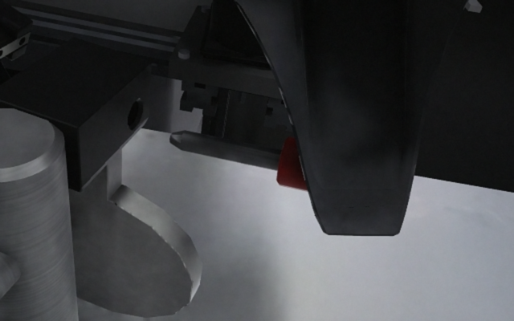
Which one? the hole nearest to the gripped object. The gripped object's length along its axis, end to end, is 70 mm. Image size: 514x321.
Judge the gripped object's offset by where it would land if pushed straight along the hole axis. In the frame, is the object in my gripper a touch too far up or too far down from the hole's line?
down

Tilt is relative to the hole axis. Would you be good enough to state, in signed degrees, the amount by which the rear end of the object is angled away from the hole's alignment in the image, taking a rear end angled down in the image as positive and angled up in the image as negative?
-7°

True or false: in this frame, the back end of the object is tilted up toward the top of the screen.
True

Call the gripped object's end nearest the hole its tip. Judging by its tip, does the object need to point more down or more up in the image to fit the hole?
up

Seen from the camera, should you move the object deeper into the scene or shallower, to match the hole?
Shallower

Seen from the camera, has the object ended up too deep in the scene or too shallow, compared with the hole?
Too deep
